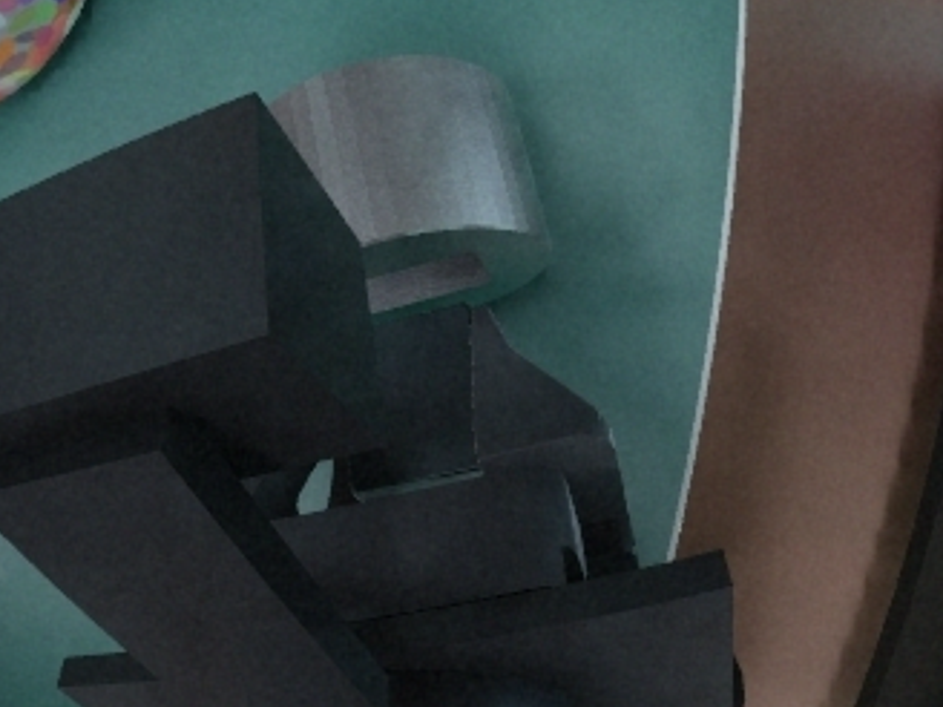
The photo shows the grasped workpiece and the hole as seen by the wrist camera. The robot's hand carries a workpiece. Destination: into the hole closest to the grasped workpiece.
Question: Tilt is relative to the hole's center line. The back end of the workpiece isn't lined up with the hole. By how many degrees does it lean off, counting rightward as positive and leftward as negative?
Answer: -3°
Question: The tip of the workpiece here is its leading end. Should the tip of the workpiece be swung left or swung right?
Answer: It should be swung left.
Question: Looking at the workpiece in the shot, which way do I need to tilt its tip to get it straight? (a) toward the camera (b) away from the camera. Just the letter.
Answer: a
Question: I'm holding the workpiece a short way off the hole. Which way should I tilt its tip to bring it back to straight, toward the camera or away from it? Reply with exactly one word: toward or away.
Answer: toward
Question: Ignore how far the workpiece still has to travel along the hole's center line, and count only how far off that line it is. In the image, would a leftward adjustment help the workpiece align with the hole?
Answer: No
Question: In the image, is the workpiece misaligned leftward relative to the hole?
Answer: Yes
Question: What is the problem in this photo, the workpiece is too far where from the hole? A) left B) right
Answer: A
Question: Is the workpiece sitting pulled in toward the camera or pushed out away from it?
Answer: Pushed out away from the camera, 14.3 mm.
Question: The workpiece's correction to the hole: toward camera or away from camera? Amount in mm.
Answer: Toward camera, 14.3 mm.
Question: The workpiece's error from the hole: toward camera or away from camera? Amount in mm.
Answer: Away from camera, 14.3 mm.
